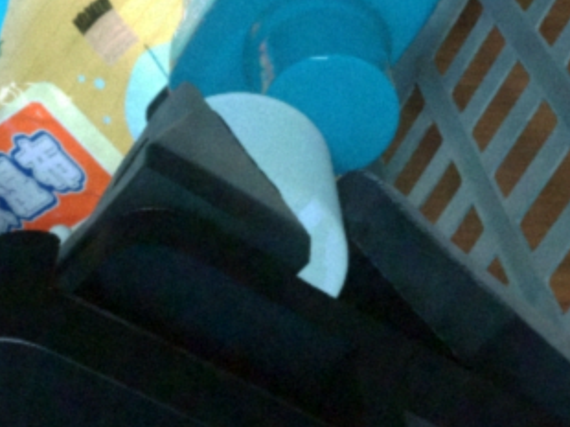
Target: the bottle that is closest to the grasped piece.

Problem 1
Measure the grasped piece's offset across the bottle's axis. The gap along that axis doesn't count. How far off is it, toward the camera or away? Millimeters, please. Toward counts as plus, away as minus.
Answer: -1.8 mm

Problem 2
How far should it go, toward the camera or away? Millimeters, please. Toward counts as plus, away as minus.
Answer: +1.8 mm

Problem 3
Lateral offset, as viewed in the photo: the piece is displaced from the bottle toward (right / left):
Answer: Left

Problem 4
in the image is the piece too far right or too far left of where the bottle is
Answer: too far left

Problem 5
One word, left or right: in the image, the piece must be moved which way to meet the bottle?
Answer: right

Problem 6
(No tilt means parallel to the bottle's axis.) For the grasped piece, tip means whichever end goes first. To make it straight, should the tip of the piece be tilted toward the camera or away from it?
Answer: The tip should be tilted 4° away from the camera.
